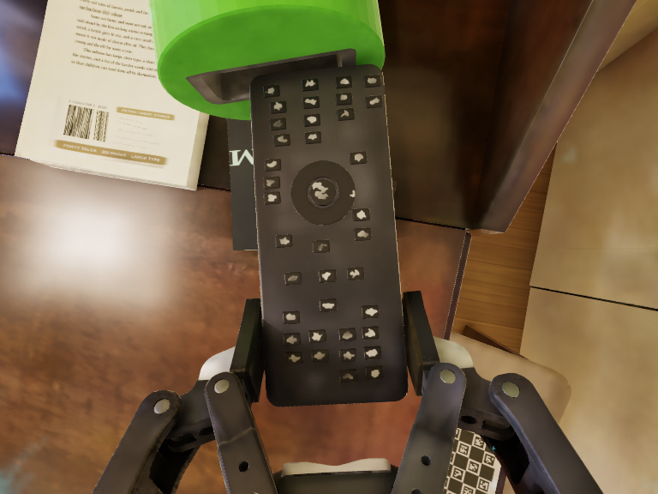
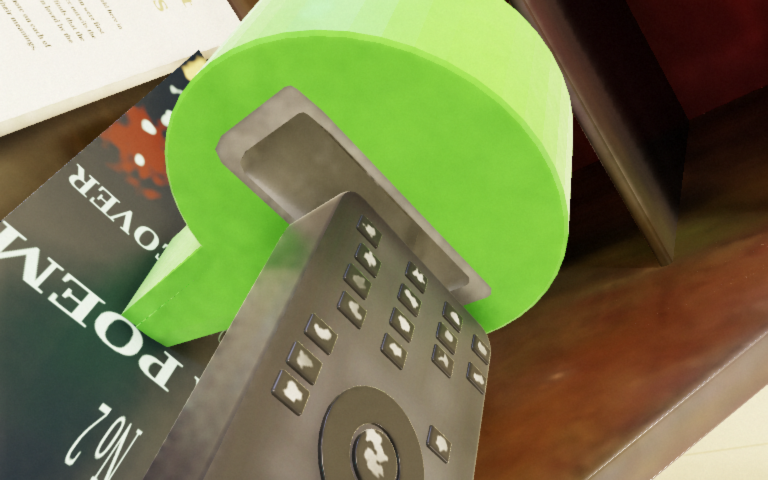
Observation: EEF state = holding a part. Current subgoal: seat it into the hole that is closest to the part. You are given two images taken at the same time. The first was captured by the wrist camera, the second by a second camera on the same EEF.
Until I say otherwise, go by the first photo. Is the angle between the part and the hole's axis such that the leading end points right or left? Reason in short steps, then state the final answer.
Leading end at [316, 81]
50 mm back along its center line: [324, 189]
If it were straight, that would be at [332, 189]
The difference has a component of 7.9 px left
At about 2.22 px/mm, that's 7.9 / 2.22 = 3.6 mm
Its rear end leans asin(3.6 / 50) = 4° that way, so its leading end points right
Final answer: Right

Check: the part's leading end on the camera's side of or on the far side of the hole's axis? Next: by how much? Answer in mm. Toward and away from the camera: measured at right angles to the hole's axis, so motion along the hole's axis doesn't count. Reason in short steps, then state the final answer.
The first photo: leading end at [316, 81], hole at [276, 79]
The second photo: leading end at [393, 280], hole at [356, 223]
Let g be the gap along the axis, d the offset away from the first photo's camera, and s the offset to the right in the first photo
s ≈ 18.1 mm
In the first photo it looks 2.4 mm out along the axis: 0.9 g + 0.43 d - 0.02 s = 2.4
In the second photo it looks 13.8 mm across the axis (right is positive): -0.58 d + 0.81 s = 13.8
Solving: g = 2.4 mm, d = 1.5 mm
Final answer: Far side, 1.5 mm

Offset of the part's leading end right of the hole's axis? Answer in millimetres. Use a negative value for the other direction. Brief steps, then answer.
Leading end at [316, 81], hole at [276, 79]
Gap along the axis ≈ 2.4 mm
Pushed straight in, it lands at [316, 76]
Its miss has a component of 40.0 px right
Scale that way ≈ 2.21 px/mm
Offset = 40.0 / 2.21 = 18.1 mm
Final answer: +18.1

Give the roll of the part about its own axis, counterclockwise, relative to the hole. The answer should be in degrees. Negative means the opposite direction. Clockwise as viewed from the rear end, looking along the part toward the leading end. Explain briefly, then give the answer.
Across its leading end, its midline runs from [259, 87] to [375, 75]
Matched to the hole, that would run from [258, 87] to [375, 75]
So it's rolled about 0°
Final answer: 0

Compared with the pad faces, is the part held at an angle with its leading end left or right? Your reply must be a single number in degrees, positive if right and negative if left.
-1

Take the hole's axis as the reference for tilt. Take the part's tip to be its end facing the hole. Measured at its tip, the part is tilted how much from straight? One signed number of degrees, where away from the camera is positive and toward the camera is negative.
+3°

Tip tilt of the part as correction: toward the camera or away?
As correction, the tip should be tilted 3° toward the camera.
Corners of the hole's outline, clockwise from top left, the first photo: [200, 76], [341, 53], [342, 82], [221, 101]
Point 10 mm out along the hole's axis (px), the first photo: [279, 101]
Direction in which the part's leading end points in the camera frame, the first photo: [-0.07, -0.99, 0.07]
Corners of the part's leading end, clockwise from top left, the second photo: [291, 225], [356, 185], [490, 332], [423, 357]
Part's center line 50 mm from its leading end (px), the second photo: [336, 453]
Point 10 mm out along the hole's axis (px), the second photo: [345, 253]
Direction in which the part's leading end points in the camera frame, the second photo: [0.23, -0.63, 0.74]
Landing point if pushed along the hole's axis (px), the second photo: [395, 273]

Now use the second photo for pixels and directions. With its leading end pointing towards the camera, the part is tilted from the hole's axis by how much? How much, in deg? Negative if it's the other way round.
-5

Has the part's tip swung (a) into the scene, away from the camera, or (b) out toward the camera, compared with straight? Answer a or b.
a

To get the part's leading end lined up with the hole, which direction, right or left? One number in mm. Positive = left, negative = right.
+13.1

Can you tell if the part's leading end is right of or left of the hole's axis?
Right

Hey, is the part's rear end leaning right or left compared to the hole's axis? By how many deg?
Left, 1 degree

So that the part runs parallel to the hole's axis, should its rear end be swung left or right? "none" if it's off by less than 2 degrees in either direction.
none
